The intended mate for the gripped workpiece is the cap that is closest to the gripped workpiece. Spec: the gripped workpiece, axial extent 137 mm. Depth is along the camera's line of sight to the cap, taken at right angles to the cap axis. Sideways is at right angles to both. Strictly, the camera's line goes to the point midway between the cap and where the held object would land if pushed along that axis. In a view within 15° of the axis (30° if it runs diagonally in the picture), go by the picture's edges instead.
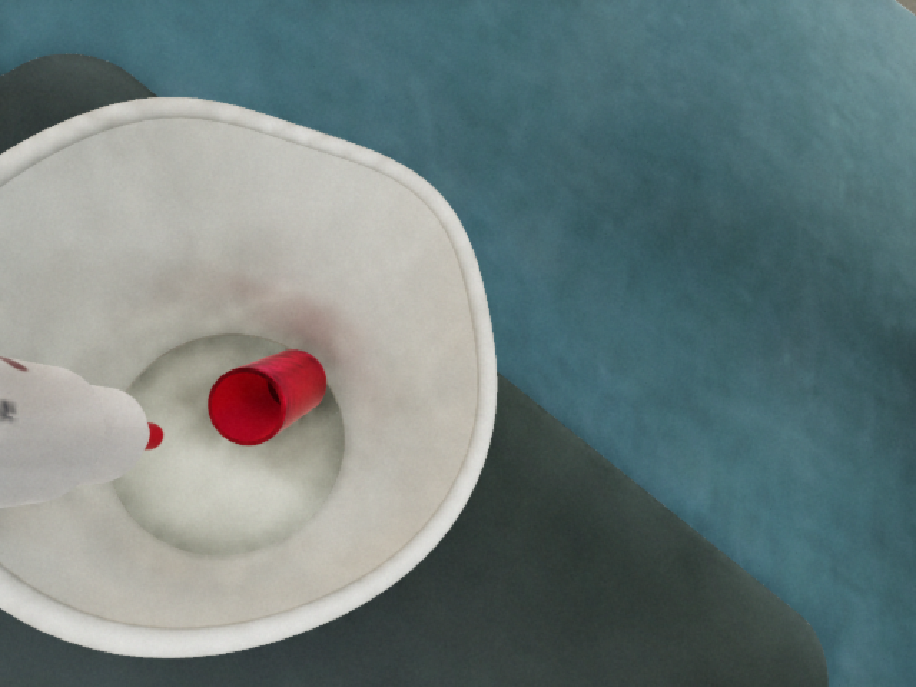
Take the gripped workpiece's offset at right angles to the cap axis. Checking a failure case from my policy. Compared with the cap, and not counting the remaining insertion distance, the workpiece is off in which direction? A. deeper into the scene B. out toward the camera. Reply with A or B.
A
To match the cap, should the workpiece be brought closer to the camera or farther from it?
Closer
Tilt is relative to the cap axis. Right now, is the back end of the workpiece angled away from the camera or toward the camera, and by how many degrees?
Toward the camera, 8.1 degrees
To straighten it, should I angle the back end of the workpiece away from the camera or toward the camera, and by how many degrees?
Away from the camera, 8.1 degrees
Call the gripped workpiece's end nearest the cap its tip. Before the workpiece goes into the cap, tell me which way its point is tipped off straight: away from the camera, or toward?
Away
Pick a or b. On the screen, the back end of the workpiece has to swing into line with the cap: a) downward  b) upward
a
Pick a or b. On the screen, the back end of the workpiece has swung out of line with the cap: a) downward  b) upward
b
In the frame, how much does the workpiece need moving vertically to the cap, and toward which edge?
2 mm, toward the bottom edge
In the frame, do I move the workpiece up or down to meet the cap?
down
